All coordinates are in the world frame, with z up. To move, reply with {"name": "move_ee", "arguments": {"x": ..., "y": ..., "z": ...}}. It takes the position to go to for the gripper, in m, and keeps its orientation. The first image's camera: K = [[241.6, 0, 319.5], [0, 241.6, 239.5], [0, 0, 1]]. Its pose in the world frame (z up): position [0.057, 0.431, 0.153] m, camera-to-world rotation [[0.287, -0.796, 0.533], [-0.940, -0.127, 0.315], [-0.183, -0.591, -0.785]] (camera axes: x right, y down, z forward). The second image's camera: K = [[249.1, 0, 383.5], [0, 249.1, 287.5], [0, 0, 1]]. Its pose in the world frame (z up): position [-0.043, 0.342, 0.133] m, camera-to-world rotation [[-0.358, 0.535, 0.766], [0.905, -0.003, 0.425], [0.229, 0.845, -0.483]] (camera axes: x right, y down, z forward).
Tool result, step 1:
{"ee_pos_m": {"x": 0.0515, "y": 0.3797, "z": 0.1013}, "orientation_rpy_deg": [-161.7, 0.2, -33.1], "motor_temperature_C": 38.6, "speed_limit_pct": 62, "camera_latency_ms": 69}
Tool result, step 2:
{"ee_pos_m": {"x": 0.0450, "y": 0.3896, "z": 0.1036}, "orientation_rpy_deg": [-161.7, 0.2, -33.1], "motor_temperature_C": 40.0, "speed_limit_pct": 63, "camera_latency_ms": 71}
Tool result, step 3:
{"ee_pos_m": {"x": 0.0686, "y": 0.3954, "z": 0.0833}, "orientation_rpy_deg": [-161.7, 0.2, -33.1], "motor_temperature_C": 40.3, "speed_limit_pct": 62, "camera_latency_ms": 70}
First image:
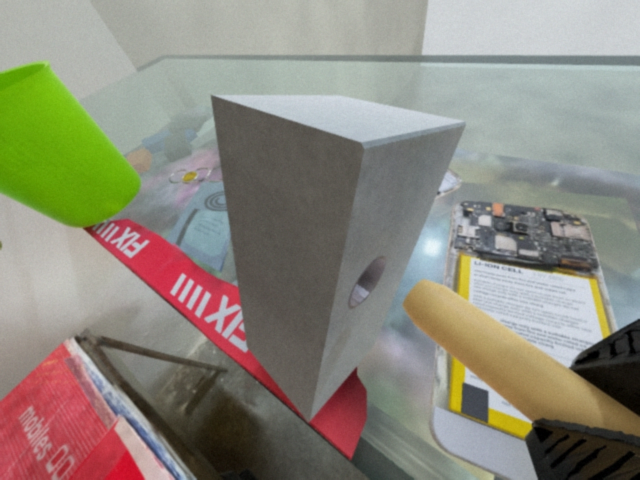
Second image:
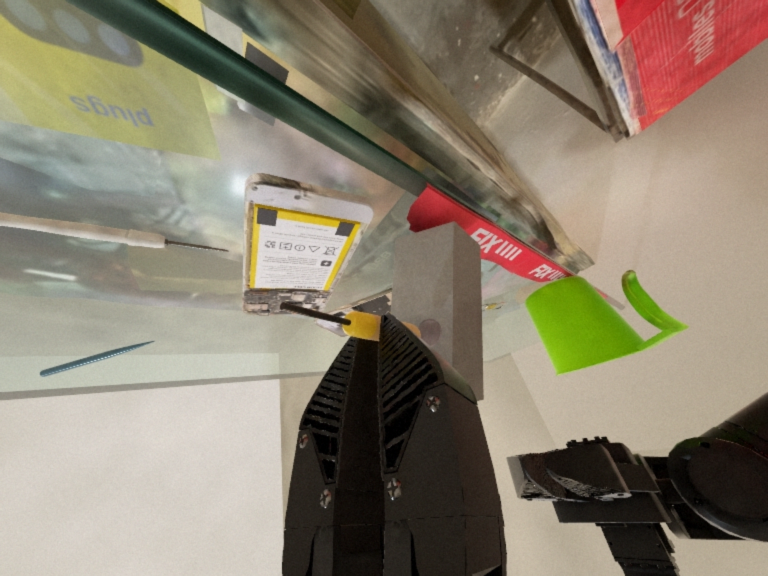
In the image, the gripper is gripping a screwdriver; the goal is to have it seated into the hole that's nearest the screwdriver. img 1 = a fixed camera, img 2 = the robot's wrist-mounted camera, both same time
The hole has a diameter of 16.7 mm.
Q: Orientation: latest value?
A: [-161.7, 0.2, -33.1]
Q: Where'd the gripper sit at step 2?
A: {"x": 0.0450, "y": 0.3896, "z": 0.1036}
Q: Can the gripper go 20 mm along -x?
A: {"name": "move_ee", "arguments": {"x": 0.0486, "y": 0.3954, "z": 0.0833}}
